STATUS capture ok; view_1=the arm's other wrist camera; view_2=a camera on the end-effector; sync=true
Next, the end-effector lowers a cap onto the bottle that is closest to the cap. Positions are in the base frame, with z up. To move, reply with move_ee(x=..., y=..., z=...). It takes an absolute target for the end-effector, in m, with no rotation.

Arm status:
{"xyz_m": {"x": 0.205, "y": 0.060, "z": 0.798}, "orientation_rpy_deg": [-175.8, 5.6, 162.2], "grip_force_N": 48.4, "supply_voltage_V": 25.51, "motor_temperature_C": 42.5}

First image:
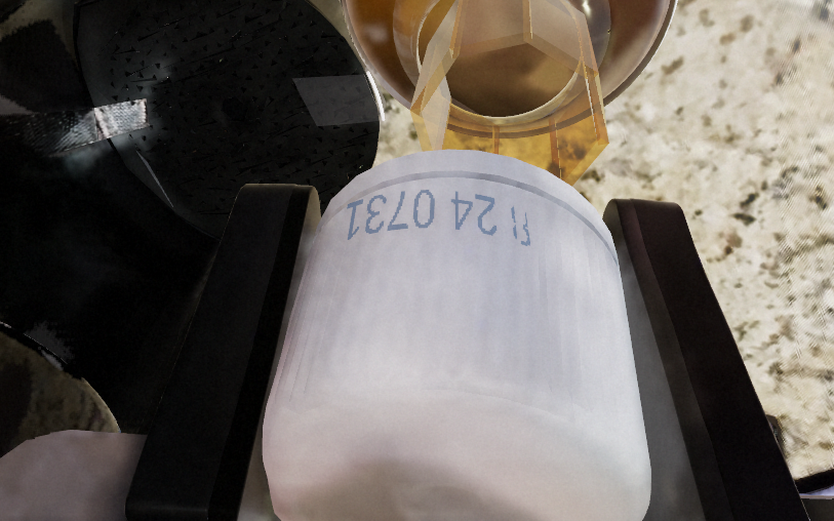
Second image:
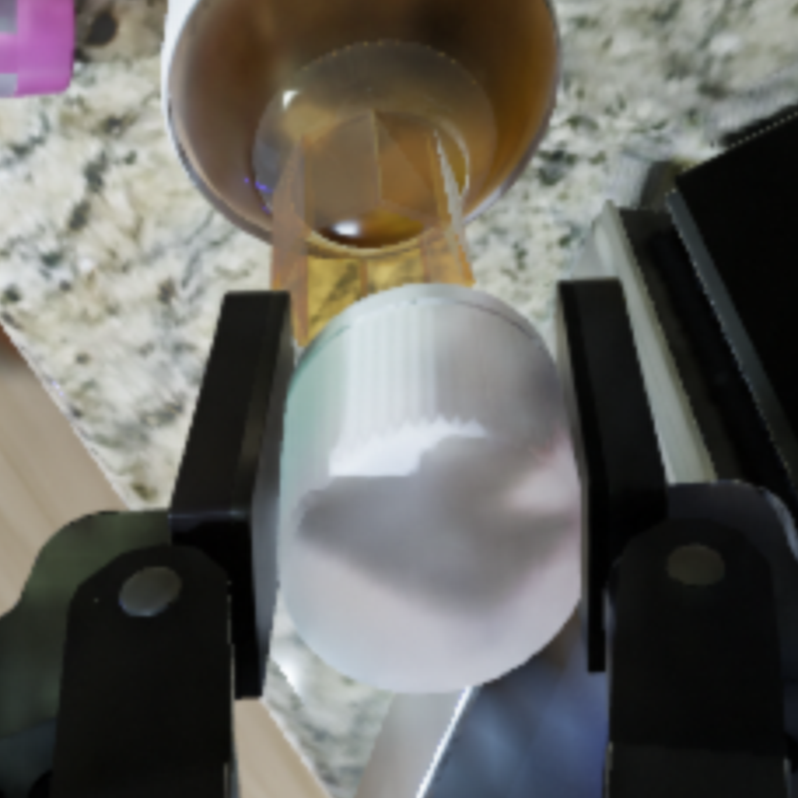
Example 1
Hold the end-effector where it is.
move_ee(x=0.205, y=0.060, z=0.798)
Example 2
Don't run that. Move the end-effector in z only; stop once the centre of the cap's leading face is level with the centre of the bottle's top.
move_ee(x=0.205, y=0.060, z=0.772)
